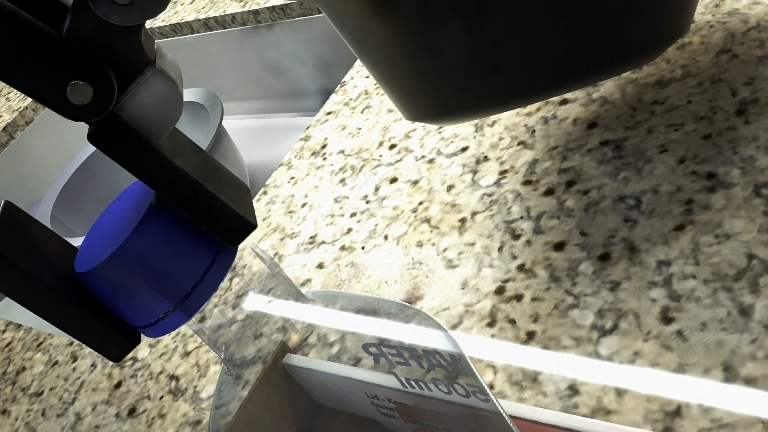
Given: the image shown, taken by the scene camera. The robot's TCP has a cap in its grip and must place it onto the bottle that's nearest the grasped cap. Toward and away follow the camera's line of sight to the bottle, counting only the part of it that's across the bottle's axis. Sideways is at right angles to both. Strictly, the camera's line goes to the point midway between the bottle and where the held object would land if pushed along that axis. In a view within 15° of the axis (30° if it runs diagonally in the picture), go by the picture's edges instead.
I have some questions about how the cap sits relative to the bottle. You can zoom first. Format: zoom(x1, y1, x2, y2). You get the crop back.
zoom(60, 170, 310, 420)
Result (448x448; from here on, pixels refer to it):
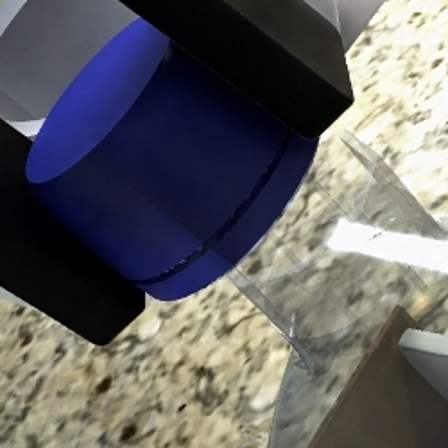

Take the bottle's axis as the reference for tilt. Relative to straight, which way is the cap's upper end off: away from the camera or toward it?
Its upper end is off away from the camera.

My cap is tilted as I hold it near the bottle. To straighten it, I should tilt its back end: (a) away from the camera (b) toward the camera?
b

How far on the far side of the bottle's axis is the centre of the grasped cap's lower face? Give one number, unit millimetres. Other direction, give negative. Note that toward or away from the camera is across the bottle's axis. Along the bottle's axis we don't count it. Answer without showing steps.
-1.6

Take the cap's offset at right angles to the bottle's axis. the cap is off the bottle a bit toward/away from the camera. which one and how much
toward, 1.6 mm
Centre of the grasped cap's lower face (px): (238, 194)
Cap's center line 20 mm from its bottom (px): (110, 100)
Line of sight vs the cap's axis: 67°
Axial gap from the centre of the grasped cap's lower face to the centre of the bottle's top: 7.6 mm
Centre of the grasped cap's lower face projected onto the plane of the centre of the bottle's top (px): (273, 231)
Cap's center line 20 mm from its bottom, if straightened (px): (135, 87)
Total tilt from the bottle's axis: 12°
